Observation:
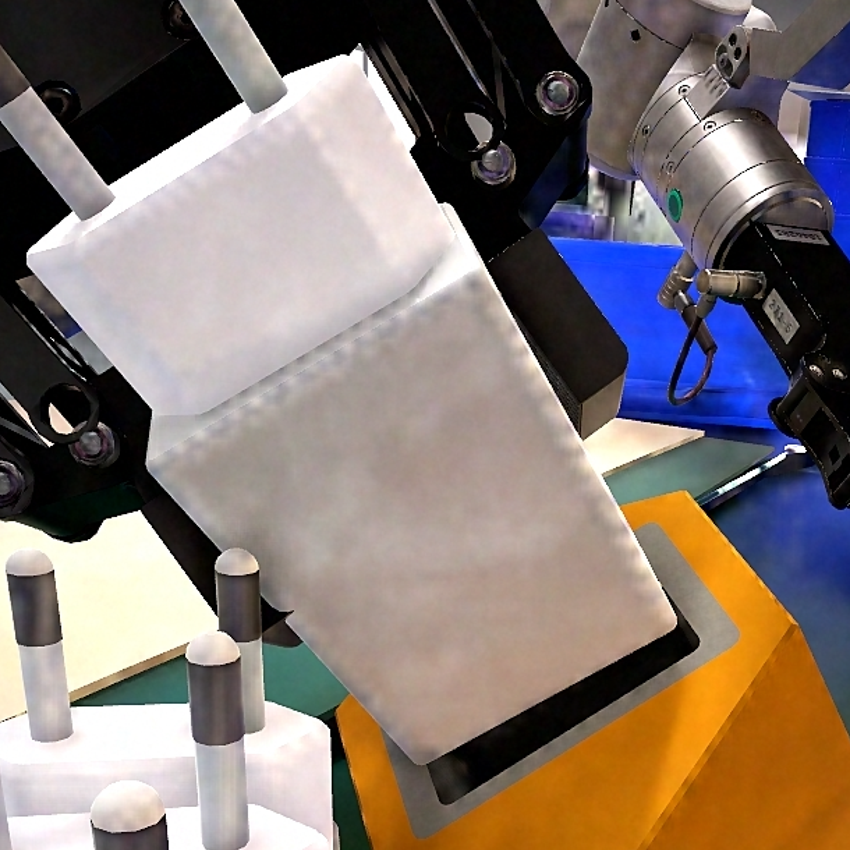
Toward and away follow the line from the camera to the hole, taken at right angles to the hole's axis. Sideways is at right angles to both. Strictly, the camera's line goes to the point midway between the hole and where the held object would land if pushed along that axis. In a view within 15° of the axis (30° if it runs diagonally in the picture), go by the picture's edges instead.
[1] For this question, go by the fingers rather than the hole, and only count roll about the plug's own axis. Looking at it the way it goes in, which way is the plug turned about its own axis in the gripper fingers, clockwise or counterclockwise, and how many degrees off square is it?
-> 11.2° clockwise
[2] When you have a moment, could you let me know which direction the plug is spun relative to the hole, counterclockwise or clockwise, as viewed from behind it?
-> Clockwise
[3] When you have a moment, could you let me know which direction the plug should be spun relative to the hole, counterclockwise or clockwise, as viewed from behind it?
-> Counterclockwise
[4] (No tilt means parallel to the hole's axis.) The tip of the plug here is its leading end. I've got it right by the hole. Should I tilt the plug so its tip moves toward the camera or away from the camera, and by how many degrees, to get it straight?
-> Tip away from the camera, 2.4°
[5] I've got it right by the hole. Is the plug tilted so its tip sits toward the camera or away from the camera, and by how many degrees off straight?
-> Tip toward the camera, 2.4°
